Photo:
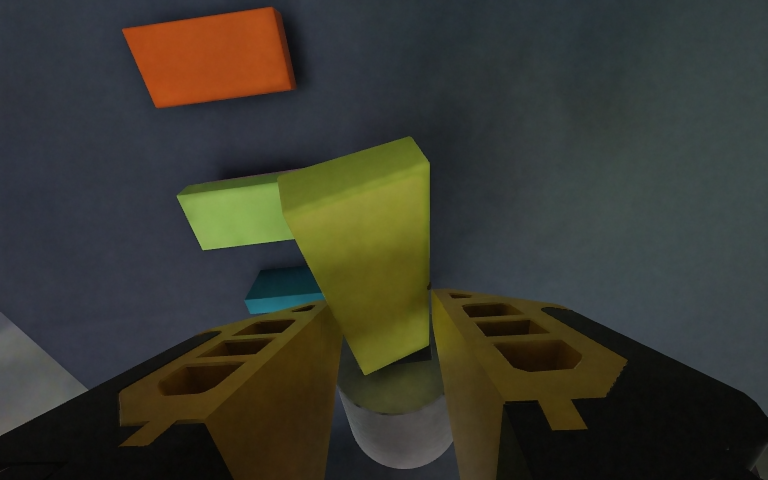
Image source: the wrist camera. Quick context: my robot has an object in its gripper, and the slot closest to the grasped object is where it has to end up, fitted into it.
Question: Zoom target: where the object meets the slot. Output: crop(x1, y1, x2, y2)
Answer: crop(210, 70, 610, 470)
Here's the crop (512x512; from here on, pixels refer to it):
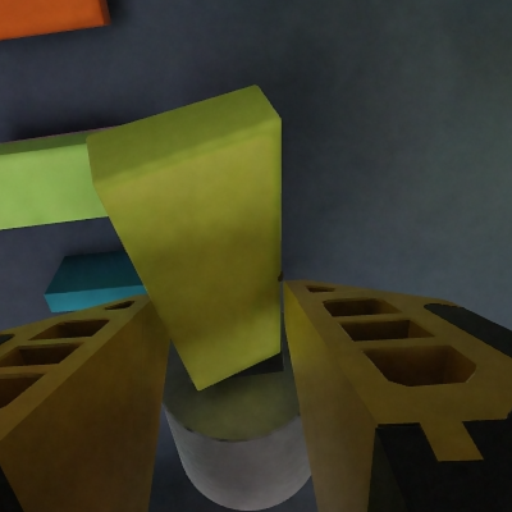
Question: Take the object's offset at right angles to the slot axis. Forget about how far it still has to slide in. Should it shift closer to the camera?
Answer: No
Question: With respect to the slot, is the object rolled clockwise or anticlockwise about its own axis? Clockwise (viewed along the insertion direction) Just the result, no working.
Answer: anticlockwise
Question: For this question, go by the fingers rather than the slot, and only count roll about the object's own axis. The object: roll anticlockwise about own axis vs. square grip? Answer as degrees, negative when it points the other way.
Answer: +20
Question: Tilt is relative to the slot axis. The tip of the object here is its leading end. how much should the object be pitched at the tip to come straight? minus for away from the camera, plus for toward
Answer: +19°
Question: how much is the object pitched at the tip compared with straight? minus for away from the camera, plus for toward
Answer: -19°
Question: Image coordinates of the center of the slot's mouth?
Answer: (236, 359)
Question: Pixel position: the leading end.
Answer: (234, 355)
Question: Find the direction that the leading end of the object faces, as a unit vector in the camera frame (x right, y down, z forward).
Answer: [0.11, 0.64, 0.76]
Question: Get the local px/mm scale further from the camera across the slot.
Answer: 2.3
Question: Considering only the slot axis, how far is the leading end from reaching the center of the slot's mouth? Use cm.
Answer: 0.7 cm
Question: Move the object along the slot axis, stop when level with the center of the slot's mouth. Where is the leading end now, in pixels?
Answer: (237, 370)
